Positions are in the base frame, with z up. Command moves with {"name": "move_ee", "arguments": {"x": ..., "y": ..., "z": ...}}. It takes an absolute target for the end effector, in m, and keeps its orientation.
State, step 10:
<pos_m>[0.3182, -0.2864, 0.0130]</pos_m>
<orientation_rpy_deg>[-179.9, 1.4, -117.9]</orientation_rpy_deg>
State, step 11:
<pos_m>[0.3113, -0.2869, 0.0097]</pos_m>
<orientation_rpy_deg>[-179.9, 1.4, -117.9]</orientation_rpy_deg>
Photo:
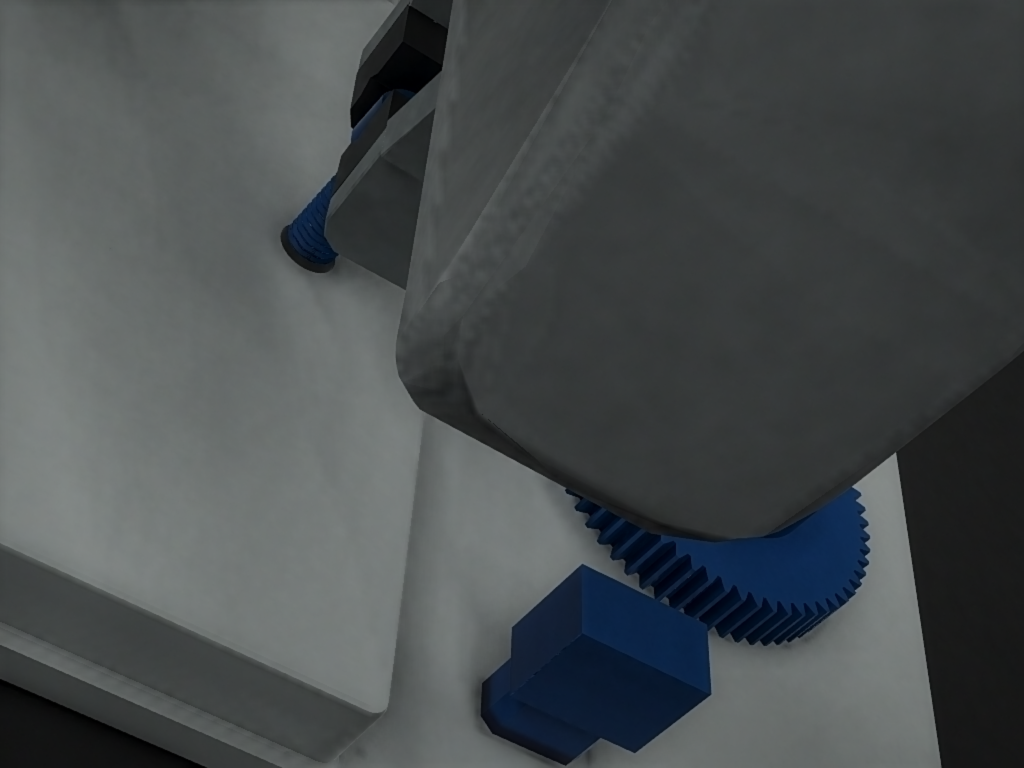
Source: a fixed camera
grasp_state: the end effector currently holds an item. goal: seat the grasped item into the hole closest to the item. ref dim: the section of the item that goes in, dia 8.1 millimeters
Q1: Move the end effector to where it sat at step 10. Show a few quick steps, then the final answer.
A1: Now at [0.3113, -0.2869, 0.0097]
Move by [0.0069, 0.0005, 0.0033]
x: 0.3113 + 0.0069 = 0.3182
y: -0.2869 + 0.0005 = -0.2864
z: 0.0097 + 0.0033 = 0.0130
Answer: {"name": "move_ee", "arguments": {"x": 0.3182, "y": -0.2864, "z": 0.0130}}
